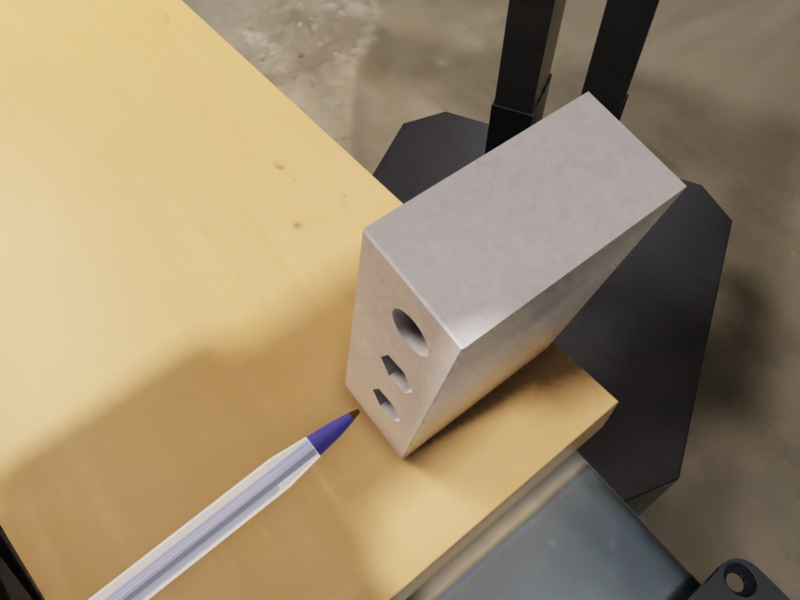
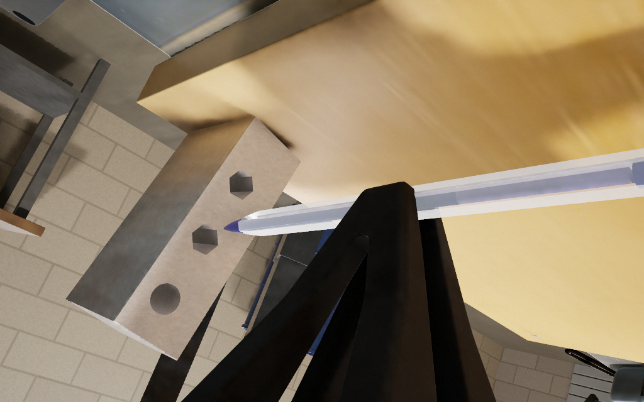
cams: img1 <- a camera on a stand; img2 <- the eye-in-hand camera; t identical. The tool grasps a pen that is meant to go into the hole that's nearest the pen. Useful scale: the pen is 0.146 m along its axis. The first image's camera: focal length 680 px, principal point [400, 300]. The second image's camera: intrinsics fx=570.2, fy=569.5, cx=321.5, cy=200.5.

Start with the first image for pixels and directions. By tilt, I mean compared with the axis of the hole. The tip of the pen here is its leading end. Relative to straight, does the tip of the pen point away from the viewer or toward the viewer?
toward
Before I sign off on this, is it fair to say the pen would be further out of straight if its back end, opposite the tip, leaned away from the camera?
Yes
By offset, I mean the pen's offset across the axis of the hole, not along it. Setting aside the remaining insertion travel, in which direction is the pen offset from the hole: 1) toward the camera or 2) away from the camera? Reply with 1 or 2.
2
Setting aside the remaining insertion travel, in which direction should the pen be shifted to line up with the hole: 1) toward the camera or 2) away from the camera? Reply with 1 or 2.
1
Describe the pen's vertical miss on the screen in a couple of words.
Too far down
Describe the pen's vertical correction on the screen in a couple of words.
Move it up
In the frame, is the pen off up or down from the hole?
down
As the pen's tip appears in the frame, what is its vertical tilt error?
Tip tilted up
